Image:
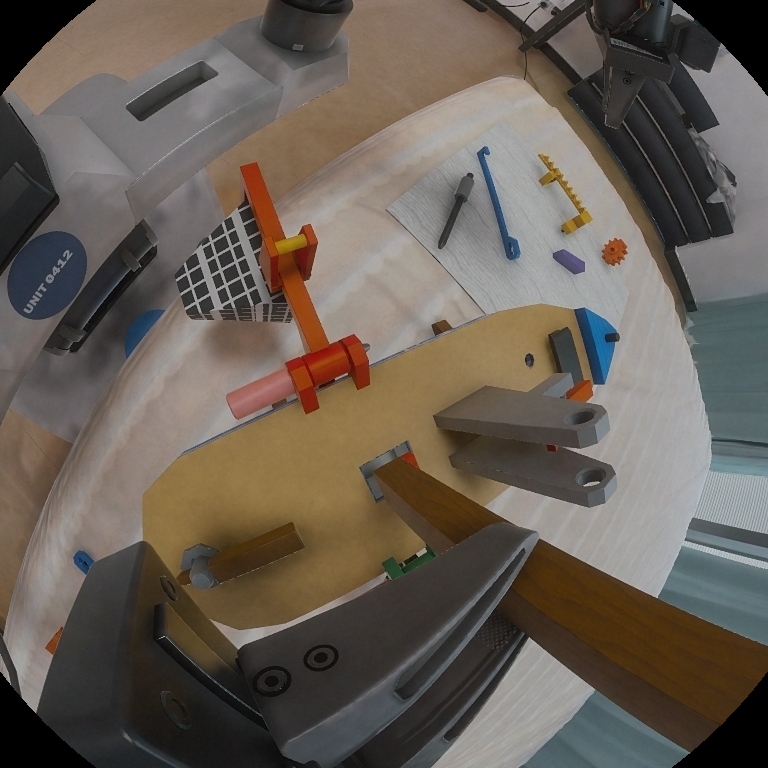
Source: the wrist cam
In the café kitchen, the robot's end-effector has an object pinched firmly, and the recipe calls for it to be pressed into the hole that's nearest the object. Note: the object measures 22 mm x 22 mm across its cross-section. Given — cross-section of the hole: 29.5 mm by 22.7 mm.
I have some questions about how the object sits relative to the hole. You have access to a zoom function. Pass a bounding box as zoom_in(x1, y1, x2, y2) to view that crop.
zoom_in(350, 390, 520, 560)
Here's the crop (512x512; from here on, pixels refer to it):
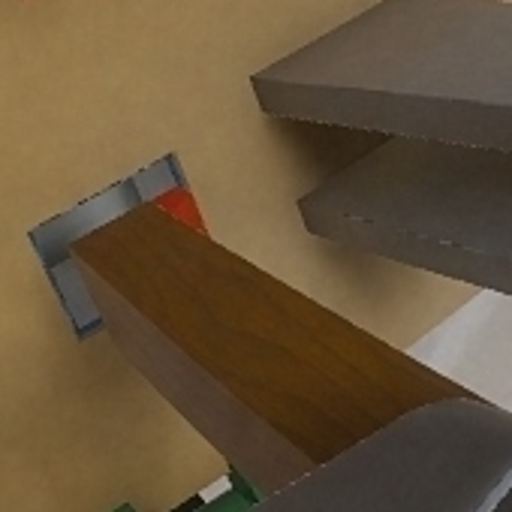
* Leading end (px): x=144, y=263
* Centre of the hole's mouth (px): x=127, y=247
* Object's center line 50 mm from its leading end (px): x=291, y=375
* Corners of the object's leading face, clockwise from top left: x=64, y=242, x=175, y=180, x=218, y=282, x=113, y=343
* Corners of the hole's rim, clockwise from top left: x=27, y=231, x=174, y=151, x=218, y=259, x=80, y=341
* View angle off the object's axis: 29 degrees
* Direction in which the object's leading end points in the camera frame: [-0.34, -0.04, 0.94]
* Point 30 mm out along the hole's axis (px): x=201, y=290
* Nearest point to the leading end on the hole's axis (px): x=161, y=267
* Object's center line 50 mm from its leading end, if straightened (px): x=303, y=357
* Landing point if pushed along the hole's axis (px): x=111, y=243
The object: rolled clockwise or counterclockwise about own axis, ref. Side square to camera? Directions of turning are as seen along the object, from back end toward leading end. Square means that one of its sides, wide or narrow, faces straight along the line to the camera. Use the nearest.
Clockwise
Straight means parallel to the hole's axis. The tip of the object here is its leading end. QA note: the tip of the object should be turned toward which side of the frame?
Left
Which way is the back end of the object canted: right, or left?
It's canted left.
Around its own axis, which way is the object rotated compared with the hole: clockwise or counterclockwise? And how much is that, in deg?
Counterclockwise, 1 degree
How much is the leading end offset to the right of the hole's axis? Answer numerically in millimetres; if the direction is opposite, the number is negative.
-3
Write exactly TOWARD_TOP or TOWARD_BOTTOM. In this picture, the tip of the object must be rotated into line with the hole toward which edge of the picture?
TOWARD_BOTTOM
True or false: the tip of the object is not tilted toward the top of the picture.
False
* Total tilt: 3 degrees
